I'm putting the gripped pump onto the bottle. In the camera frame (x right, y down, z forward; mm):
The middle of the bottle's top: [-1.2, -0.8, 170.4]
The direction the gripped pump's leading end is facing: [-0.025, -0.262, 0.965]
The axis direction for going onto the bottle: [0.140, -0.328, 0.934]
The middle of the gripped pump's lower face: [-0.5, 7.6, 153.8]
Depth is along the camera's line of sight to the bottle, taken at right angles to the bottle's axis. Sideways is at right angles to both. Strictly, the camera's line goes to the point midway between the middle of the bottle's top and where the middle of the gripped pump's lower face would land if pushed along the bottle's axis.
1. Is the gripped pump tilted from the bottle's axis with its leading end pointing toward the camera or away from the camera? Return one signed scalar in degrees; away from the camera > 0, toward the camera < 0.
7
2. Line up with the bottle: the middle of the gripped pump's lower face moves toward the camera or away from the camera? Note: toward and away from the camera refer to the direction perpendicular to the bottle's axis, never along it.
Toward
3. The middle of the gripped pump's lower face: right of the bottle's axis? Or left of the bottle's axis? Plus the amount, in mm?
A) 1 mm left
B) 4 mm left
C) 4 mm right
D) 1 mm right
C
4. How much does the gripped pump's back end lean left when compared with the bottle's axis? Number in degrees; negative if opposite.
-7
